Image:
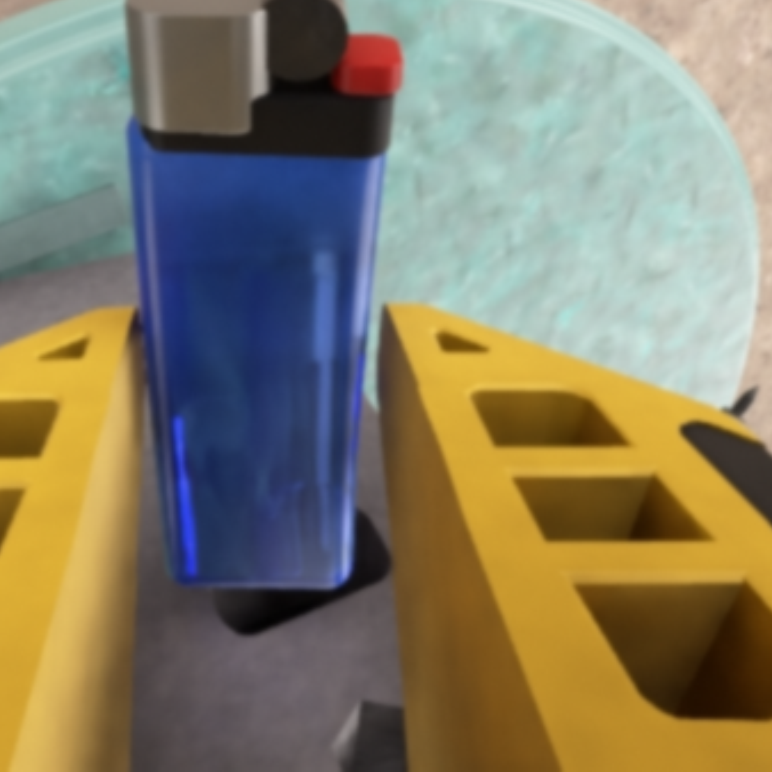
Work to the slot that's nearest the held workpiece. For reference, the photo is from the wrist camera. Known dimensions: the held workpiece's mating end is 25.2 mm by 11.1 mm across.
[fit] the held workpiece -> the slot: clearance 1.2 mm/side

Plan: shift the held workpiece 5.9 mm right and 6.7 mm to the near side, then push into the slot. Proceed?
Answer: Not yet. That move goes the wrong way. Roll the held workpiece 25° counterclockwise, as seen from its back end. Shift the held workpiece 5.9 mm right and 6.7 mm to the far side. Then guide it straight in.

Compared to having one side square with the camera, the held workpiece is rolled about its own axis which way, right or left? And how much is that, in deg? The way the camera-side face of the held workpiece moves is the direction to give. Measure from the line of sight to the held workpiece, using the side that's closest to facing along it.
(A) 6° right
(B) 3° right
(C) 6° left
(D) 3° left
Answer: D

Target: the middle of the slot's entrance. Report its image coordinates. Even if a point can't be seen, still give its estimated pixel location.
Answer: (300, 567)

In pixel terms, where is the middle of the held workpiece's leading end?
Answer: (258, 551)

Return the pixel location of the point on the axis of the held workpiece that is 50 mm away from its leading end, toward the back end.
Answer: (261, 258)

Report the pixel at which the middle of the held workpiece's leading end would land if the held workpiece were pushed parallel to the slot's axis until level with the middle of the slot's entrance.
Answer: (257, 609)

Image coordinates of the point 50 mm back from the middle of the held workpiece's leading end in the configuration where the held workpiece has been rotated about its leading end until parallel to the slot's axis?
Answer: (265, 250)
